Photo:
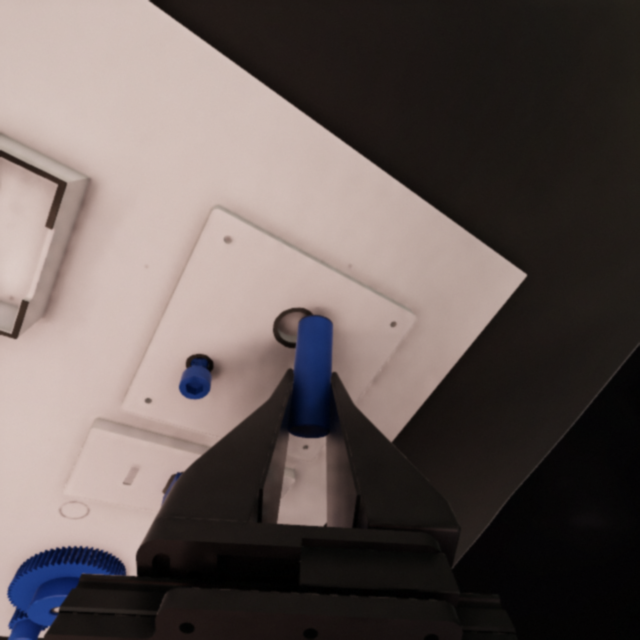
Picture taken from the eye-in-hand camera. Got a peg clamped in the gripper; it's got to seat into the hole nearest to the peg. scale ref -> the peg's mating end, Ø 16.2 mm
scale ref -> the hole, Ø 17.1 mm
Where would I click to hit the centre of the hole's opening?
(295, 328)
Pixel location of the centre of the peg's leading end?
(315, 324)
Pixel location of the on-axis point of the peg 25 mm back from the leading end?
(312, 373)
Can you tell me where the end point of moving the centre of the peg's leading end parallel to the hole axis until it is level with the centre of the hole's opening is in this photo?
(313, 317)
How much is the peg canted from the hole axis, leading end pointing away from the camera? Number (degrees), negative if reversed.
-25
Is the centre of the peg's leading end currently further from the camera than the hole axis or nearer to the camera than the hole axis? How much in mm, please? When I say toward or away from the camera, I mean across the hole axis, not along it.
2.4 mm nearer
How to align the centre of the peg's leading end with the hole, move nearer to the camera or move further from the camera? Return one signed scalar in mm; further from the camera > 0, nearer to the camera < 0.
2.4
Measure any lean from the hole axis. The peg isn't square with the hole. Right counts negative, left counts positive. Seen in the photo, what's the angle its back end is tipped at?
19°
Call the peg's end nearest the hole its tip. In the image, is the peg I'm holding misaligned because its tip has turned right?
Yes
